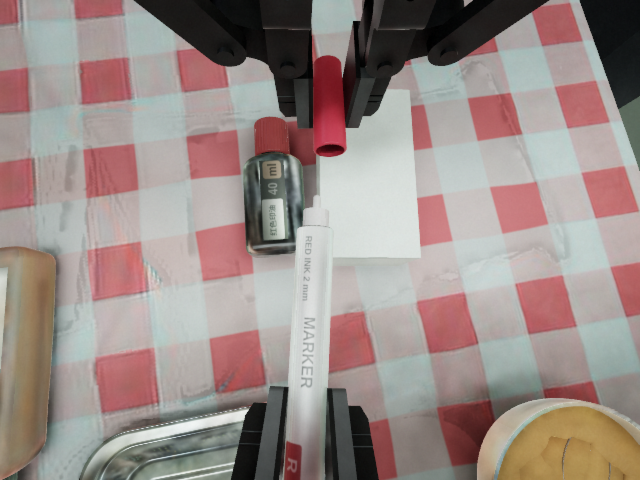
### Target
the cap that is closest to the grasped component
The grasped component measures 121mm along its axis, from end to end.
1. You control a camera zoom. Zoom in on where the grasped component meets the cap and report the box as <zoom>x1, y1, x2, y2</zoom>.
<zoom>200, 130, 400, 330</zoom>
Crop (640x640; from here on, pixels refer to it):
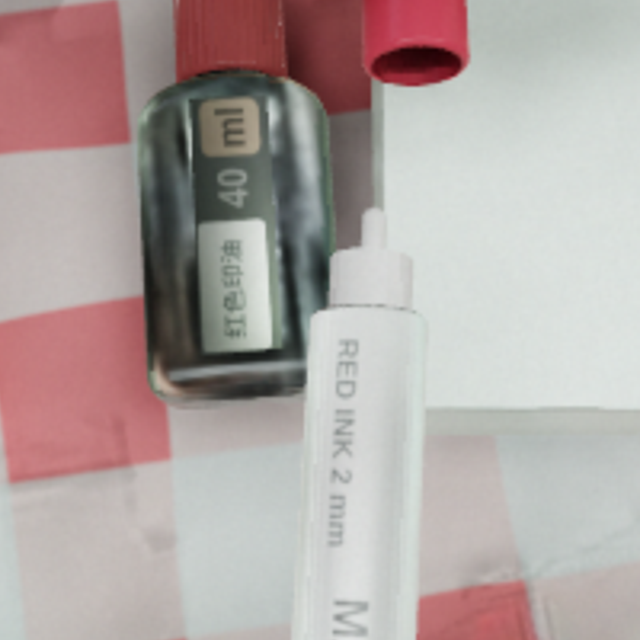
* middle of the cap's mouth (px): [417, 66]
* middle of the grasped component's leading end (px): [375, 207]
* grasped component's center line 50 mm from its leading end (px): [355, 608]
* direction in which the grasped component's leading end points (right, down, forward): [0.05, -0.98, 0.19]
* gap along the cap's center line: 19.1 mm
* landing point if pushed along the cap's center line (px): [371, 67]
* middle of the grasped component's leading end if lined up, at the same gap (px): [422, 207]
